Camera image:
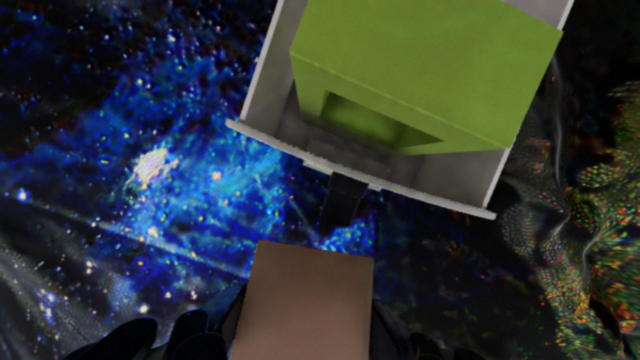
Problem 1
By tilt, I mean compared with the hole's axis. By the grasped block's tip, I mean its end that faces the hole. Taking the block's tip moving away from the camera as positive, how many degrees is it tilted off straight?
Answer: 23°
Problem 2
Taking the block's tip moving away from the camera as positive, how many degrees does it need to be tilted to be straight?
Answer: -23°
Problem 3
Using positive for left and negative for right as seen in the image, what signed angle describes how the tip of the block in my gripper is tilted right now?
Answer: 14°
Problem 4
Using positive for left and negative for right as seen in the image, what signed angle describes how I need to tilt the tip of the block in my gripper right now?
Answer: -14°
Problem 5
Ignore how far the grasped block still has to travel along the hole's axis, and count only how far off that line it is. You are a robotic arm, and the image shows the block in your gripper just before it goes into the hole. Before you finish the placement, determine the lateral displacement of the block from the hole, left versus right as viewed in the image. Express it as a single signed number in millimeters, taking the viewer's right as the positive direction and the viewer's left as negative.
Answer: -3.1 mm
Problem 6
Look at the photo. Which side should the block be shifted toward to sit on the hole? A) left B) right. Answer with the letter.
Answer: B
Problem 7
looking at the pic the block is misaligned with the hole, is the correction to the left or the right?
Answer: to the right
